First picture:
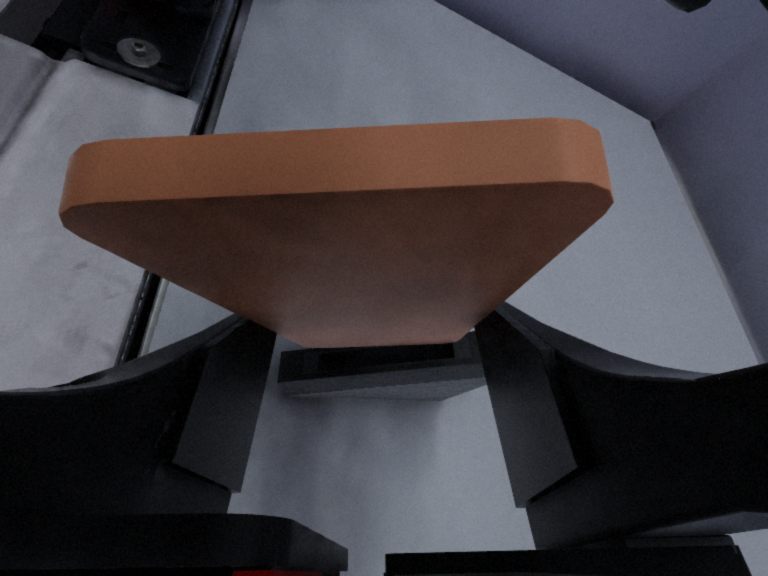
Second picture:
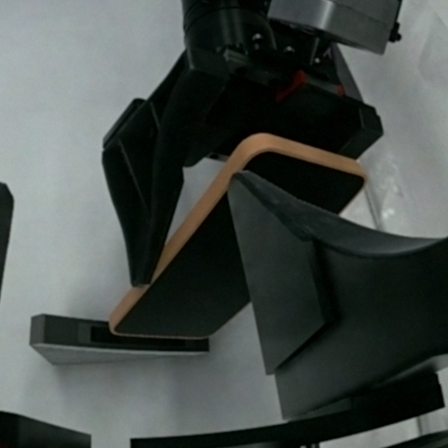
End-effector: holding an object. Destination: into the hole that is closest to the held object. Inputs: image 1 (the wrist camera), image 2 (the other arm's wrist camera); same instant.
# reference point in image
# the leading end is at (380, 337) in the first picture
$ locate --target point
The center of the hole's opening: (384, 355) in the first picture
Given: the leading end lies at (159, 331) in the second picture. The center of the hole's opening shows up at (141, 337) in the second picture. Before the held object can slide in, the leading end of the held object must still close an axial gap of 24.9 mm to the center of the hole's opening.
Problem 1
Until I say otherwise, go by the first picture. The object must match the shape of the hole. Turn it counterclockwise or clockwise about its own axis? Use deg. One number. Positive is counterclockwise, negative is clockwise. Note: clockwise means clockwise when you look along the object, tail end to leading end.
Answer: 2
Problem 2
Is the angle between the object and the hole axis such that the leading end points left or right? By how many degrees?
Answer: 0 degrees
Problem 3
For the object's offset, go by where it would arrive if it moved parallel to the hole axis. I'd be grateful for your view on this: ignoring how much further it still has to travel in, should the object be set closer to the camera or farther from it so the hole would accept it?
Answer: farther
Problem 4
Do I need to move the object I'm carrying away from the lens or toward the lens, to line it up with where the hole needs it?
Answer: I need to move it away from the lens.
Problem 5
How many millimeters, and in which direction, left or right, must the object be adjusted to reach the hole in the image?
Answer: 1.7 mm, left
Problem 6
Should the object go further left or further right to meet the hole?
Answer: left
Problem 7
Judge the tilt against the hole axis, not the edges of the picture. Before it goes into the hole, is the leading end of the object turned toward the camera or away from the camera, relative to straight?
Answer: away
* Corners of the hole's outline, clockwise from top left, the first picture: (318, 353), (452, 339), (454, 357), (317, 371)
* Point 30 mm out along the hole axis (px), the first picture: (374, 330)
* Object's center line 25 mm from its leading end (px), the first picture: (378, 329)
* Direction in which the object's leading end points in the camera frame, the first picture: [0.03, 0.26, 0.97]
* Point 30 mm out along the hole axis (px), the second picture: (167, 333)
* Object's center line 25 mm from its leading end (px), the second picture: (177, 313)
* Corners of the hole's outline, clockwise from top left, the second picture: (90, 325), (185, 332), (185, 346), (90, 341)
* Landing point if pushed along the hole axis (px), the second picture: (138, 335)
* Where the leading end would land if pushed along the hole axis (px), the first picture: (388, 357)
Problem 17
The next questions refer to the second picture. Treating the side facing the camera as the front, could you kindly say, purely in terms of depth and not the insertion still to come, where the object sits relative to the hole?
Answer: In front of it
